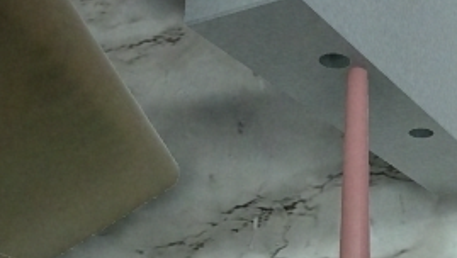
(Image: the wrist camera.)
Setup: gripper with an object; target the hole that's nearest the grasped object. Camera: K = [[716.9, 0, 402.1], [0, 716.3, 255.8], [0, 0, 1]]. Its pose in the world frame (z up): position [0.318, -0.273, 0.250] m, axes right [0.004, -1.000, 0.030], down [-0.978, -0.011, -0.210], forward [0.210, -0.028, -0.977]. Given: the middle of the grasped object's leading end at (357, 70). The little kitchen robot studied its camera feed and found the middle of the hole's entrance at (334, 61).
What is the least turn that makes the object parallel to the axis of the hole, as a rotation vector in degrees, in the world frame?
[0, -1, -1]

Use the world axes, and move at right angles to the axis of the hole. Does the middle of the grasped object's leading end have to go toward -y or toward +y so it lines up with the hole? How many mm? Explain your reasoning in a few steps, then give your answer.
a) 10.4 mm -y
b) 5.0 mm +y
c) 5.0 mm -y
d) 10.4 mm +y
Move to the right ≈ -5.1 mm, along [-0.01, -1.00, -0.06]
Move further from the camera ≈ -1.8 mm, along [0.00, 0.06, -1.00]
y: -5.1 × -1.0 + -1.8 × 0.06 = 5.0 mm
=> b

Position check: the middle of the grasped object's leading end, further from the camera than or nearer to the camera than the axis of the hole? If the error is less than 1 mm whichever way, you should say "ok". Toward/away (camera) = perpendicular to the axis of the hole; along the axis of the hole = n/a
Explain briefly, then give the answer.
Leading end at (357, 70), hole at (334, 61)
Gap along the axis ≈ 1.1 mm
Pushed straight in, it lands at (357, 66)
Its miss has a component of 3.7 px further from the camera
Scale that way ≈ 2.08 px/mm
Offset = 3.7 / 2.08 = 1.8 mm
=> Further

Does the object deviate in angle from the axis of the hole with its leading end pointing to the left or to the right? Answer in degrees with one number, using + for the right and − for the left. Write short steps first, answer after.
Leading end at (357, 70)
30 mm back along its center line: (355, 196)
If it were straight, that would be at (353, 196)
The difference has a component of 1.9 px to the right
At about 4.58 px/mm, that's 1.9 / 4.58 = 0.4 mm
Its rear end leans asin(0.4 / 30) = 1° that way, so its leading end points to the left
=> -1

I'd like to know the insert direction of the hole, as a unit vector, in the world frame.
[1.00, -0.01, 0.00]

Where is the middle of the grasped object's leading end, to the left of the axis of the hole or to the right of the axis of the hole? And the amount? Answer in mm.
Right, 5.1 mm

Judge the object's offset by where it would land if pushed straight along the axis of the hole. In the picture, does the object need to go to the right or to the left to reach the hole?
It needs to go to the left.

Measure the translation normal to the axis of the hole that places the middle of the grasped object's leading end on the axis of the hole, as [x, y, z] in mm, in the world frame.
[0.0, 5.0, 2.1]

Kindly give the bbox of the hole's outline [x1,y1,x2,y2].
[318, 53, 350, 68]

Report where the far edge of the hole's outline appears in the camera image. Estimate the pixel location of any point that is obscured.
(334, 68)

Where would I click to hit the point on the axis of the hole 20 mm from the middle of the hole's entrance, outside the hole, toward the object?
(331, 145)

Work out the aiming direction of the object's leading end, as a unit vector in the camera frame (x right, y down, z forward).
[0.00, -0.97, 0.22]

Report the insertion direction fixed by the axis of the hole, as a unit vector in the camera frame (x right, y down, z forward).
[0.01, -0.98, 0.21]

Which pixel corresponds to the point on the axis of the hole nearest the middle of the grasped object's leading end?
(334, 65)
